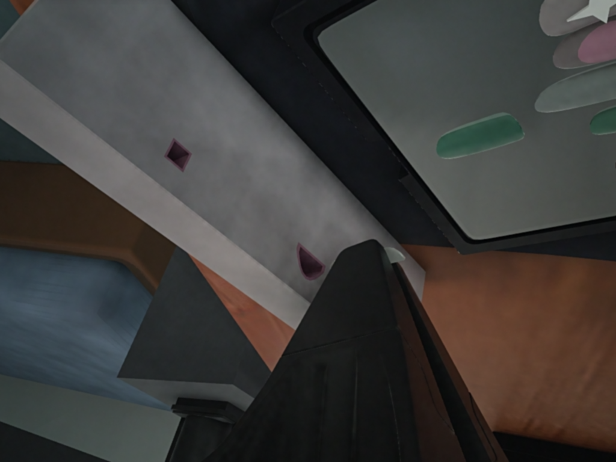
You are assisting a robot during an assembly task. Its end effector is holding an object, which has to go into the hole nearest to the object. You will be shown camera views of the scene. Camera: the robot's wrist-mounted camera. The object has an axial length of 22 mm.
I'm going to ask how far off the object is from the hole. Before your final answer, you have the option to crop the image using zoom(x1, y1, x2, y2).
zoom(270, 180, 460, 370)
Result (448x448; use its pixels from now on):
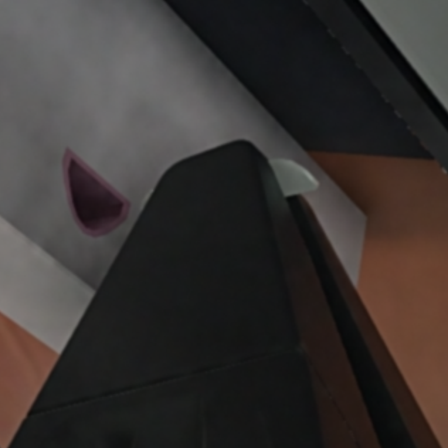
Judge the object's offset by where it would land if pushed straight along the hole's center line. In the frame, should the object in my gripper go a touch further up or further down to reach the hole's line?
up
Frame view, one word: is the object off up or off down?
down
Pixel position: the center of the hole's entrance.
[91, 203]
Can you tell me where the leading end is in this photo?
[144, 210]
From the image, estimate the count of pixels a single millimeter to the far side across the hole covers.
5.4
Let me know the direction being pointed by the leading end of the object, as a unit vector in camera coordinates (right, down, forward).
[-0.76, 0.19, 0.62]
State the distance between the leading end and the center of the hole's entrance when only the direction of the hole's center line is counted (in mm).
7.4 mm
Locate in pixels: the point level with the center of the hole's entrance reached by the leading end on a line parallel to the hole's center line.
[94, 218]
